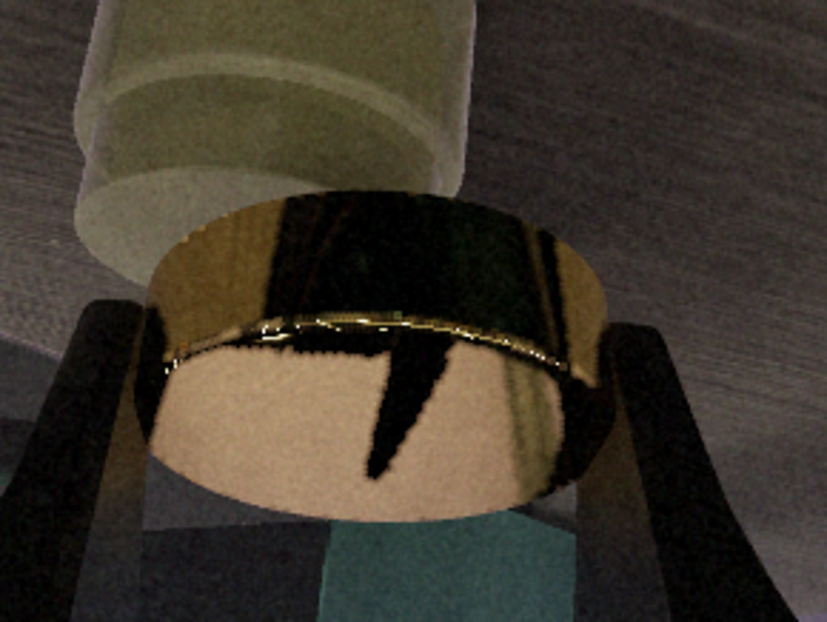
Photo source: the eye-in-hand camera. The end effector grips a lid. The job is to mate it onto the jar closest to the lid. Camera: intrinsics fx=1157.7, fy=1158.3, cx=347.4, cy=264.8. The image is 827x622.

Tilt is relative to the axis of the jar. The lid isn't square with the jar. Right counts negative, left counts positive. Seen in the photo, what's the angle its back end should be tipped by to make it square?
3°
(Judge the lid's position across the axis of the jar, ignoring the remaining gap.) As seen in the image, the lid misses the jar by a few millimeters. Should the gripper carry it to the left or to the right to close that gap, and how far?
To the left, 16 mm
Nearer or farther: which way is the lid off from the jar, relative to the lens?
Nearer
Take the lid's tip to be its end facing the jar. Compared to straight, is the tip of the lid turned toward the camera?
No
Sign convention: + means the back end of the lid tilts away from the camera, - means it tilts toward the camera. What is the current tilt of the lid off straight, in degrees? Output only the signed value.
-9
